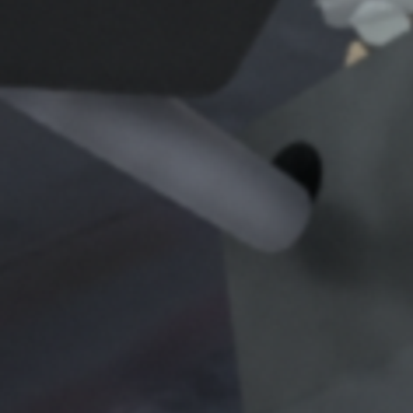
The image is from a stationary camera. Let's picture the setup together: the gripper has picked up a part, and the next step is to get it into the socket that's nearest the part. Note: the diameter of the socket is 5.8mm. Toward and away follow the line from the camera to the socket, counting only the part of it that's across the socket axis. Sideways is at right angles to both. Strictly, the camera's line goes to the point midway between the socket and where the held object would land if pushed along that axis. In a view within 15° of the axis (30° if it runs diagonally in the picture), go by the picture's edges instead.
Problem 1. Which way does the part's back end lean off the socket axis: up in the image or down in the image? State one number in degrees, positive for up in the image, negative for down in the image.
9
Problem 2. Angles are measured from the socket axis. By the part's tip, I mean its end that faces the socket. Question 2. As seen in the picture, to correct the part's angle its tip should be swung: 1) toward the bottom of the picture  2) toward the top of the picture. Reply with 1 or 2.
2
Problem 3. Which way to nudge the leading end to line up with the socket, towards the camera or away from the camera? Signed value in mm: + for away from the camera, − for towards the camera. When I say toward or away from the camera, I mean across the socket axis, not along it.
3.3
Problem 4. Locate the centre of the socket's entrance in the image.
(292, 181)
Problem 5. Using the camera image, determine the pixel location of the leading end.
(282, 219)
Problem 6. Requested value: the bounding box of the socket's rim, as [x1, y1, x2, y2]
[263, 141, 322, 220]
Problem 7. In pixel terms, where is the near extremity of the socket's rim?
(318, 192)
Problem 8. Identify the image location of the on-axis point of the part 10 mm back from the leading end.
(151, 135)
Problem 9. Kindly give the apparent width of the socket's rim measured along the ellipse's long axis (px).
81
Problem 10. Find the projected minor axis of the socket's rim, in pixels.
55
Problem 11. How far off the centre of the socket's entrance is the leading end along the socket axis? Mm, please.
2.1 mm
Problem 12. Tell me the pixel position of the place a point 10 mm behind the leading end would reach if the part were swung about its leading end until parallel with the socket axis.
(140, 160)
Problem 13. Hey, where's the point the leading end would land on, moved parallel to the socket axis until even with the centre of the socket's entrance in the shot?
(308, 229)
